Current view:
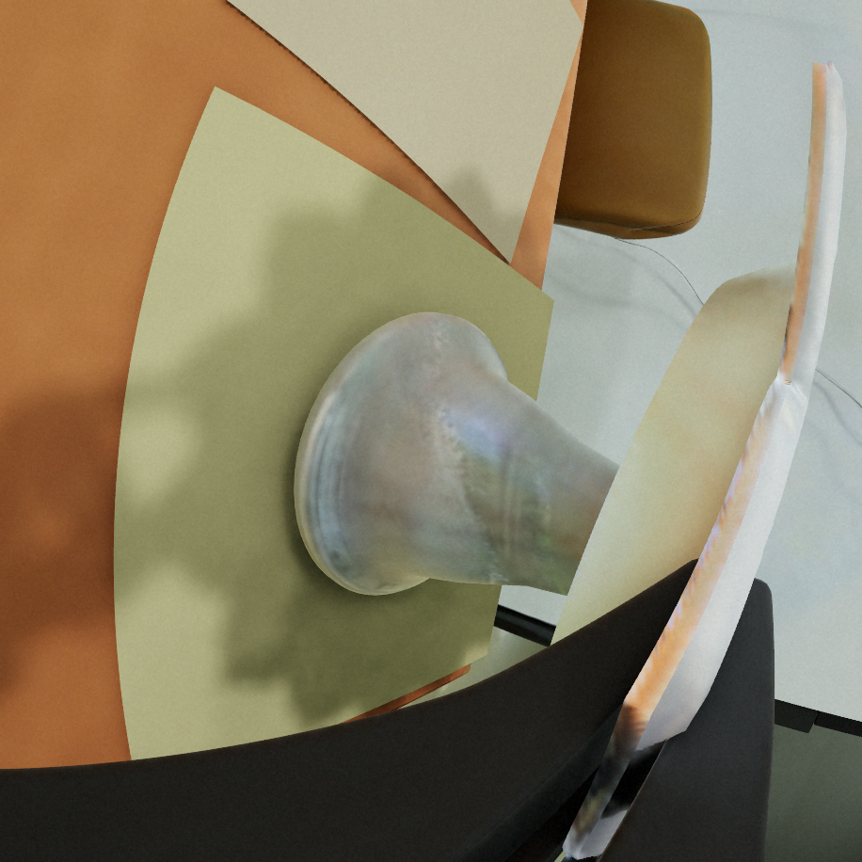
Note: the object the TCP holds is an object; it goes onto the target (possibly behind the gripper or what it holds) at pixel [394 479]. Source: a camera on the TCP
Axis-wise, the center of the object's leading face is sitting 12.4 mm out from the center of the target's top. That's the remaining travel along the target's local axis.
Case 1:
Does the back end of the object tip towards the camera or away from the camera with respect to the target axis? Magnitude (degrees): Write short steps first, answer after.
If it were straight, the object would be seen about 50° from end-on
It's seen about 50° from end-on
Its back end leans 50 - 50 = 0°
Answer: 0°
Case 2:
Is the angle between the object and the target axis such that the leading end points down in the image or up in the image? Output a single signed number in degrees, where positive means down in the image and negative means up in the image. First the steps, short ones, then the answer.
Leading end at [415, 458]
50 mm back along its center line: [498, 491]
If it were straight, that would be at [502, 478]
The difference has a component of 13.8 px down in the image
At about 2.31 px/mm, that's 13.8 / 2.31 = 6.0 mm
Its back end leans asin(6.0 / 50) = 7° that way, so its leading end points up in the image
Answer: -7
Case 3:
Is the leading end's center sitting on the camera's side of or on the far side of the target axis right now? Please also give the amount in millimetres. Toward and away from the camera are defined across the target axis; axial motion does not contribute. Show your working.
Leading end at [415, 458], target at [394, 479]
Gap along the axis ≈ 12.4 mm
Pushed straight on, it lands at [397, 453]
Its miss has a component of 3.7 px towards the camera
Scale that way ≈ 1.3 px/mm
Offset = 3.7 / 1.3 = 2.8 mm
Answer: camera's side, 2.8 mm
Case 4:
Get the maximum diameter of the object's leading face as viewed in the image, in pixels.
289 px
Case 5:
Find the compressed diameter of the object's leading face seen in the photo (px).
192 px
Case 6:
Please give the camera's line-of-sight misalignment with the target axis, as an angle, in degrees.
49°
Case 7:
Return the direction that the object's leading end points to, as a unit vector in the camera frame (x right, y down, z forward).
[-0.78, -0.32, 0.54]
